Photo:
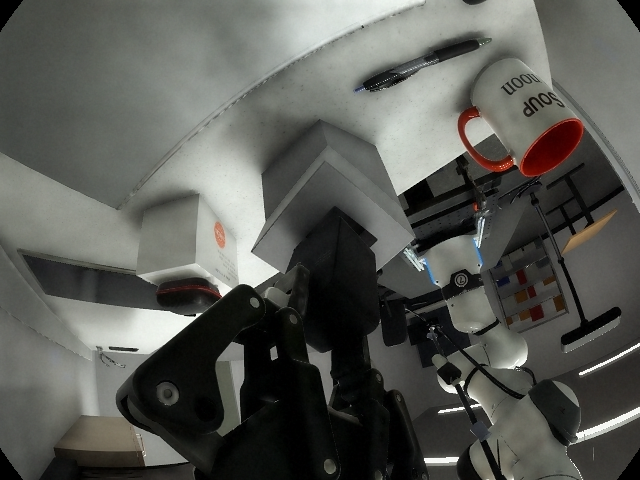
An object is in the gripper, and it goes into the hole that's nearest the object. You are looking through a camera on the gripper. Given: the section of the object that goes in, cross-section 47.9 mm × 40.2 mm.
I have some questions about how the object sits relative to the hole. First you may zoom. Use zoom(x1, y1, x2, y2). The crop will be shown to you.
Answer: zoom(270, 170, 470, 370)
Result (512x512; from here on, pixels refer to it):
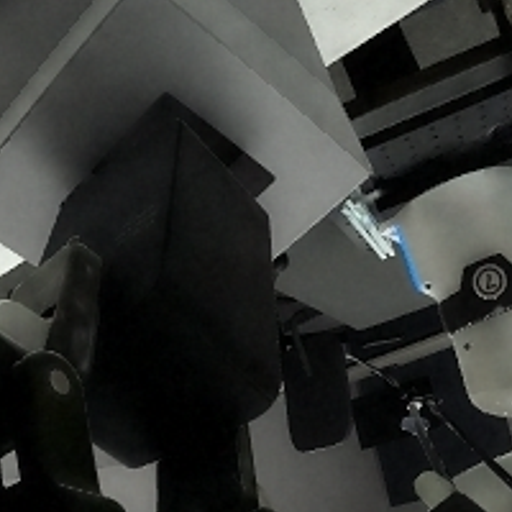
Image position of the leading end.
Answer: (164, 201)
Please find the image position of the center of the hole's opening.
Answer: (165, 193)
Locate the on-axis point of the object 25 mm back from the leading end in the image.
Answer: (157, 253)
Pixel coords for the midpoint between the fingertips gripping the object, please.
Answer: (134, 337)
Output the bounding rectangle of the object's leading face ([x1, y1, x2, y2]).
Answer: [68, 114, 261, 276]
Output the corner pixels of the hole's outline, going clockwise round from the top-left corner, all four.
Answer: (165, 89), (277, 178), (165, 279), (57, 207)
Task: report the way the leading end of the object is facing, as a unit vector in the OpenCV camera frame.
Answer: [0.12, -0.52, 0.84]
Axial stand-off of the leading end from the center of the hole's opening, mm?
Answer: 4.6 mm
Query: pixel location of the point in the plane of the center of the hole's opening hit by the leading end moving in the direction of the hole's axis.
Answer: (164, 193)
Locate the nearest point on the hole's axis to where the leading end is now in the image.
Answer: (165, 201)
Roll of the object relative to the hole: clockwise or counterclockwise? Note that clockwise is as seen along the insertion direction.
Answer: Clockwise
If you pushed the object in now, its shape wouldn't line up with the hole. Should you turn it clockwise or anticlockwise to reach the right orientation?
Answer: Turn it anticlockwise.
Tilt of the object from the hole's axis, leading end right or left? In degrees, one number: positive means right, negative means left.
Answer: 3
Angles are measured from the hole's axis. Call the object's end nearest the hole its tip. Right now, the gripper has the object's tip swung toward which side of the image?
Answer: Right
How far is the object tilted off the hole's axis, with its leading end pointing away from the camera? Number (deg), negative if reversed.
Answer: 0
